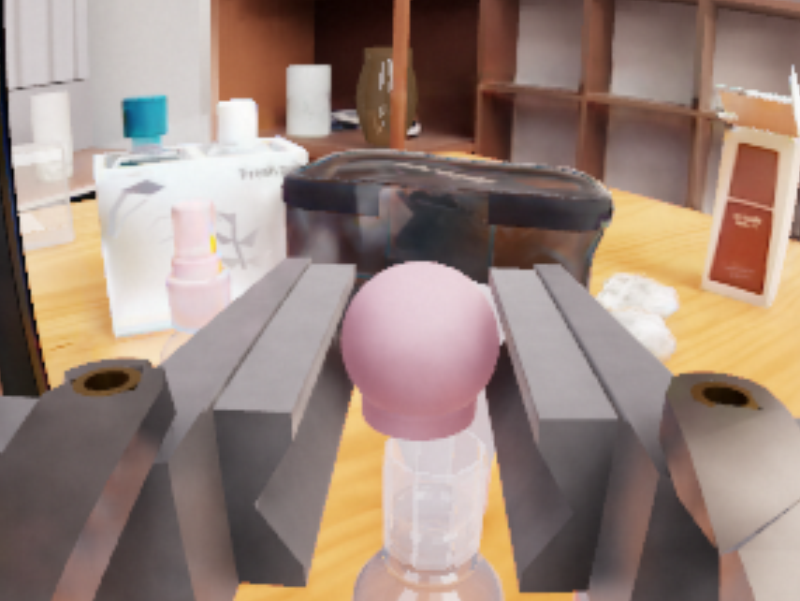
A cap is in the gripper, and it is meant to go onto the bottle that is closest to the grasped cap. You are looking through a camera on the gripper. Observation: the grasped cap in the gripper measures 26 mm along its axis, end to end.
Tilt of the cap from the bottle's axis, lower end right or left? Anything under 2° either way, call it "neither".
neither

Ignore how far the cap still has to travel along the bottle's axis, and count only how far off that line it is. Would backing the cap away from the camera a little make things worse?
Yes
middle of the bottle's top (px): (435, 447)
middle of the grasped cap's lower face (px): (418, 411)
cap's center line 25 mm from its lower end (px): (422, 269)
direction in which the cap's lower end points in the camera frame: [-0.03, 0.92, 0.40]
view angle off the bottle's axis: 56°
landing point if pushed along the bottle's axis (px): (417, 442)
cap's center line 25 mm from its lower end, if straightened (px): (423, 270)
